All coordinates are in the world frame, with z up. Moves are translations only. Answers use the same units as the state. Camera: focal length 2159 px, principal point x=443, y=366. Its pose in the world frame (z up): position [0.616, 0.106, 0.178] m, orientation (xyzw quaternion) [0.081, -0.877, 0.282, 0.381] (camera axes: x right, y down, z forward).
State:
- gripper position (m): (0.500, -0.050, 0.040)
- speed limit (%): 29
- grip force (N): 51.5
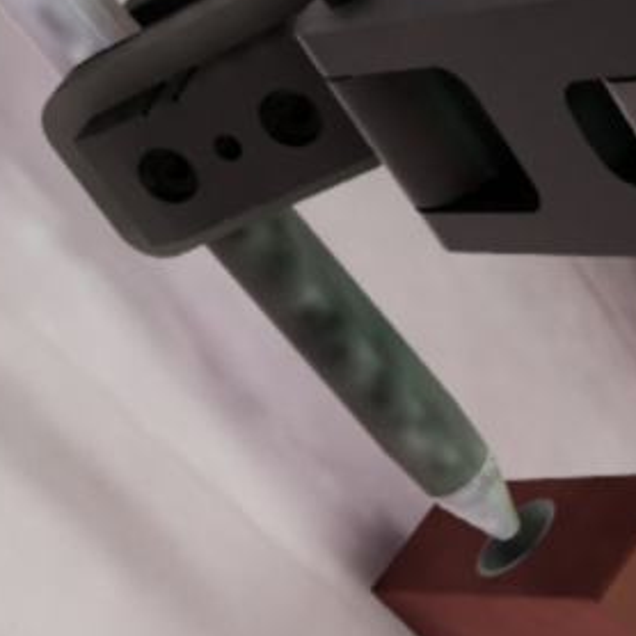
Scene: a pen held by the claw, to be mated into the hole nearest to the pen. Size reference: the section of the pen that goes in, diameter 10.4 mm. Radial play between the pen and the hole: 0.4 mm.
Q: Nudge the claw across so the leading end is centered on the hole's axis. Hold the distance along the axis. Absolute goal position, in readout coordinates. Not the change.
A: (0.498, -0.054, 0.036)
